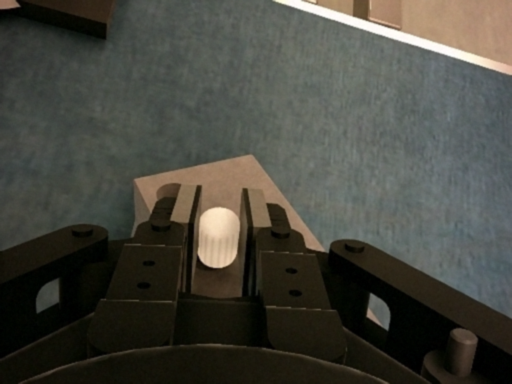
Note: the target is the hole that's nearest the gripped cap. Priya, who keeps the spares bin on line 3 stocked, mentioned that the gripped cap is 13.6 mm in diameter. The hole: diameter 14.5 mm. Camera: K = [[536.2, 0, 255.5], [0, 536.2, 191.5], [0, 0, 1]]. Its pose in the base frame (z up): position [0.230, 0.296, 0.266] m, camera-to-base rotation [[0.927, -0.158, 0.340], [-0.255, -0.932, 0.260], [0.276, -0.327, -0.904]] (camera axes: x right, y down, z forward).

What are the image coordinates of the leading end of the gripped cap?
(216, 253)
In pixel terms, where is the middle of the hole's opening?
(207, 255)
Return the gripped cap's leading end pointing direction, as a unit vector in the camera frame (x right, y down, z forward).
[-0.10, 0.67, 0.73]
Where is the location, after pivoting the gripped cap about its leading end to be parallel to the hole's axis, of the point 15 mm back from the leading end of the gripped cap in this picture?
(219, 223)
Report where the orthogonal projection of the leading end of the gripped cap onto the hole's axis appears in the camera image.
(208, 244)
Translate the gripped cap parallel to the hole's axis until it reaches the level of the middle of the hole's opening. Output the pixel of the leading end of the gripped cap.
(215, 264)
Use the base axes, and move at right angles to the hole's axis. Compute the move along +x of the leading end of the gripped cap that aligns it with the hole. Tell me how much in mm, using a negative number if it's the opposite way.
-1.5
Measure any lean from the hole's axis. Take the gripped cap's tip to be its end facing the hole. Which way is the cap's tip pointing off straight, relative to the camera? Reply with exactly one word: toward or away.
away
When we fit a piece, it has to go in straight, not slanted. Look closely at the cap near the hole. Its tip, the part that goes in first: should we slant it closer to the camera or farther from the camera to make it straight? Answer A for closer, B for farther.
A
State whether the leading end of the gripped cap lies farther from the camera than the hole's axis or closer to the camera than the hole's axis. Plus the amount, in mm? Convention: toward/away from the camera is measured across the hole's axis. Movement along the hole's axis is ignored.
Closer, 4.2 mm
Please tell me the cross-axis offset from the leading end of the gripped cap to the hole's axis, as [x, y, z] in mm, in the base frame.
[-1.5, 4.4, -2.6]
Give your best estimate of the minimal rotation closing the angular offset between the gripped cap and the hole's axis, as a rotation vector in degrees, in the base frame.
[-6, 2, -1]
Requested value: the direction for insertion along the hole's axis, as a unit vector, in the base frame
[0.00, -0.51, -0.86]
